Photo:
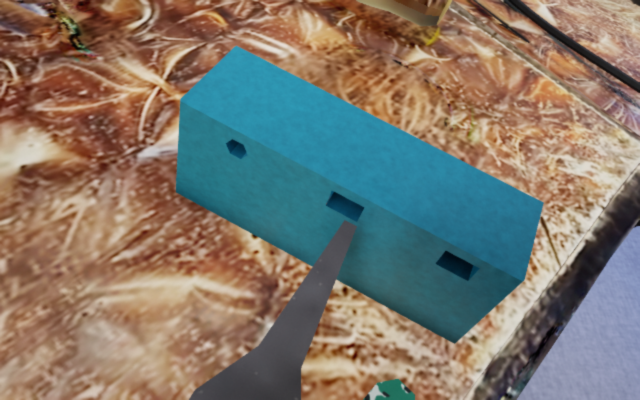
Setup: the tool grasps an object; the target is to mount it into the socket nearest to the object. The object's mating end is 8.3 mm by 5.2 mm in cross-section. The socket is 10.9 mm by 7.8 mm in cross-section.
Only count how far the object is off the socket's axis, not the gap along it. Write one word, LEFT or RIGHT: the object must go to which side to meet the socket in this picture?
LEFT

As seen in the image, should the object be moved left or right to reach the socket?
Left

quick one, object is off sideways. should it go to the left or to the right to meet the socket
to the left

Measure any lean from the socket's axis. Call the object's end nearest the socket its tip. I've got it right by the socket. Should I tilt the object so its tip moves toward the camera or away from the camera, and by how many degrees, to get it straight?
Tip toward the camera, 6°

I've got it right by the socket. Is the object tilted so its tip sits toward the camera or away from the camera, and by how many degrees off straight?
Tip away from the camera, 6°

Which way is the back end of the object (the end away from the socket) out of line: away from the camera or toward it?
Toward it
